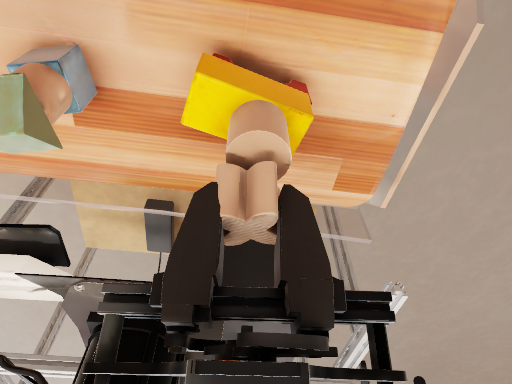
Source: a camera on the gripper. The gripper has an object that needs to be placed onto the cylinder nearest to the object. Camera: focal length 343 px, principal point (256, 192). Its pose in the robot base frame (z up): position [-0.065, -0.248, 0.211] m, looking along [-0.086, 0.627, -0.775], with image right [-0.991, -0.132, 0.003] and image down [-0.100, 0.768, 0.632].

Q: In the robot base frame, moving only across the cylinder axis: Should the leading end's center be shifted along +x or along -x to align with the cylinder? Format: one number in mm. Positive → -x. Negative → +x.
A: +2.6

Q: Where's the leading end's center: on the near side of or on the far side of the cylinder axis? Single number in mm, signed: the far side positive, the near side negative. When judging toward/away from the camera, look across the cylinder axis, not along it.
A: +7.0

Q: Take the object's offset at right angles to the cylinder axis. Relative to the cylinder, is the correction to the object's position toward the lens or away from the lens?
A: Toward the lens

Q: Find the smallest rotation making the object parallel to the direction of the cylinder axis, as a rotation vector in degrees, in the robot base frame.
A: [16, 1, 0]

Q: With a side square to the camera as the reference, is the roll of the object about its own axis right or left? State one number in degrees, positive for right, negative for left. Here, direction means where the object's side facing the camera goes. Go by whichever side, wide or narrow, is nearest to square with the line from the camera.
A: -9.4

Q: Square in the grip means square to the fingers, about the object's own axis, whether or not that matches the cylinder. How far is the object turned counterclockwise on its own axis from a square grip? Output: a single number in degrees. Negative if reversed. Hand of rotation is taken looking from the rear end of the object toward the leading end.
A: +9.9

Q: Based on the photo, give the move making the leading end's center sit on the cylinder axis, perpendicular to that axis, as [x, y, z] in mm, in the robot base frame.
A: [-2.6, -7.4, 0.0]

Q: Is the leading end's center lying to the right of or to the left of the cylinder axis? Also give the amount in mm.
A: 3.5 mm left

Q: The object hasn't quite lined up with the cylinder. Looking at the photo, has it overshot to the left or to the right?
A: It has overshot to the left.

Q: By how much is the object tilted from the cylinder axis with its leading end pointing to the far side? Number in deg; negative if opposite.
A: -15.8
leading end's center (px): (250, 180)
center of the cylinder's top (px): (258, 160)
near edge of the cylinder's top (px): (258, 130)
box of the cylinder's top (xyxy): [225, 130, 291, 186]
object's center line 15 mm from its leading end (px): (249, 210)
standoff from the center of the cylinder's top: 5.3 mm
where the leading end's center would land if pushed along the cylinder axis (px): (250, 173)
